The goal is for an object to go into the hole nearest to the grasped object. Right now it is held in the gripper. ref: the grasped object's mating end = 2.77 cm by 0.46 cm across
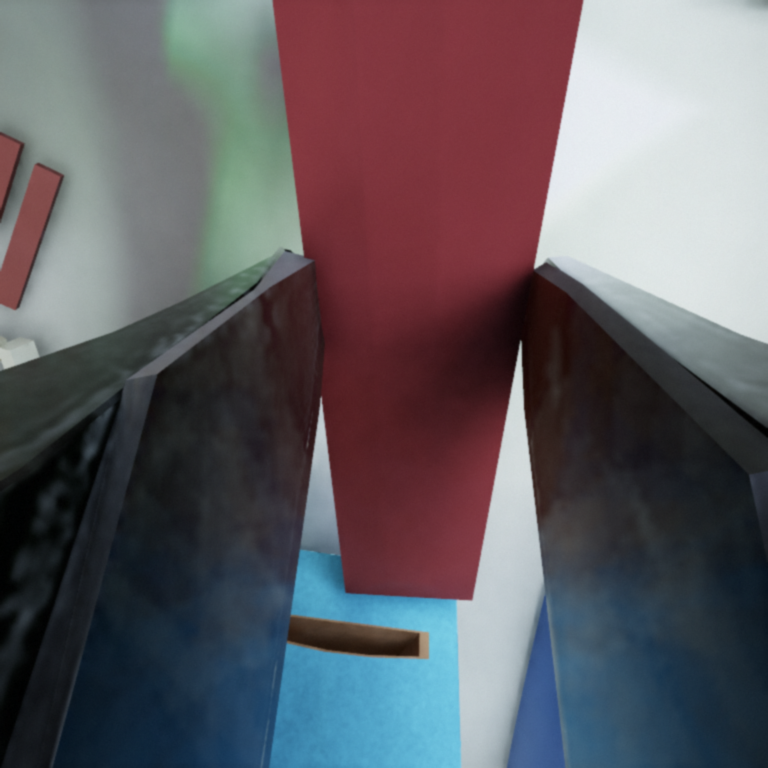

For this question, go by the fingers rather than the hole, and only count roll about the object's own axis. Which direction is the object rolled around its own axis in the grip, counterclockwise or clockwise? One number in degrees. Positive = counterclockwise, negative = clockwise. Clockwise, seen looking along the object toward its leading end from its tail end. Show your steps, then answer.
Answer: Across its leading end, its midline runs from (346, 585) to (472, 592)
Square in the fingers, that would run from (346, 587) to (472, 590)
So it's rolled about 2° clockwise
=> -2
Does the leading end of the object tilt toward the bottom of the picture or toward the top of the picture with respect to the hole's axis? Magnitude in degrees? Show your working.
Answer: Leading end at (408, 588)
50 mm back along its center line: (410, 443)
If it were straight, that would be at (494, 475)
The difference has a component of 27.7 px toward the top of the picture
At about 5.31 px/mm, that's 27.7 / 5.31 = 5.2 mm
Its tail end leans asin(5.2 / 50) = 6° that way, so its leading end points toward the bottom of the picture
=> 6° down
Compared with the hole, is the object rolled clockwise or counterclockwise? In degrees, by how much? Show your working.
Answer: Across its leading end, its midline runs from (346, 585) to (472, 592)
Matched to the hole, that would run from (346, 587) to (472, 590)
So it's rolled about 2° clockwise
=> 2° clockwise
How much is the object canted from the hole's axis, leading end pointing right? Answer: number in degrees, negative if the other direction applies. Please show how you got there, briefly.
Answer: Leading end at (408, 588)
50 mm back along its center line: (410, 443)
If it were straight, that would be at (494, 475)
The difference has a component of 78.3 px left
At about 5.93 px/mm, that's 78.3 / 5.93 = 13.2 mm
Its tail end leans asin(13.2 / 50) = 15° that way, so its leading end points right
=> 15
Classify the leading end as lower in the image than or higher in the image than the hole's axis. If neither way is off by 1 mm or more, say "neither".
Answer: Higher
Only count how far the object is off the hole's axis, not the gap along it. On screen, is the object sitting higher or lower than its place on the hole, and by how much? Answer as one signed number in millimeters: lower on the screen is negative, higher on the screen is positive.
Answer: +9.7 mm
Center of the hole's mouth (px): (353, 638)
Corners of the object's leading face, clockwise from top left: (347, 576), (472, 583), (472, 601), (345, 594)
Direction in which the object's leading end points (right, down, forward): [0.02, 0.70, 0.72]
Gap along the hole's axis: 5.7 mm
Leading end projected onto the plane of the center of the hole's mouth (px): (401, 598)
